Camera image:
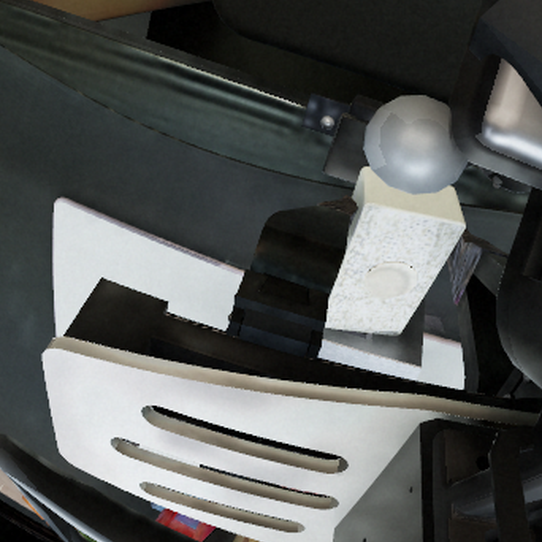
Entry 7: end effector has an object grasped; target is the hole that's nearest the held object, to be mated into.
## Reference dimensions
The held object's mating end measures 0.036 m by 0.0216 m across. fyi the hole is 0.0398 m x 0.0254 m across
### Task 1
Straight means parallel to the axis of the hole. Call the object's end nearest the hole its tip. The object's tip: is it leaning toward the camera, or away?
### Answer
away
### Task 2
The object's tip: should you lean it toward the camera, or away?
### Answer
toward
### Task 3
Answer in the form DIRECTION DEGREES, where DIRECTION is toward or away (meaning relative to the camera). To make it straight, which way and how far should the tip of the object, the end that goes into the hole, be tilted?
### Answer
toward 12
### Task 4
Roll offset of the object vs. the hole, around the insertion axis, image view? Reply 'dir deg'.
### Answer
ccw 14
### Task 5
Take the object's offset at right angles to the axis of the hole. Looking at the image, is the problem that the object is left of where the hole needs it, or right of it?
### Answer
It's right of it.
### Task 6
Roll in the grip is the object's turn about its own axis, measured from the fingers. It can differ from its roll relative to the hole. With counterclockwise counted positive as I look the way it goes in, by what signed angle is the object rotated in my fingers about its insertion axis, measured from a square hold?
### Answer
9°
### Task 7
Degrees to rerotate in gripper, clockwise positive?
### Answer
+9°
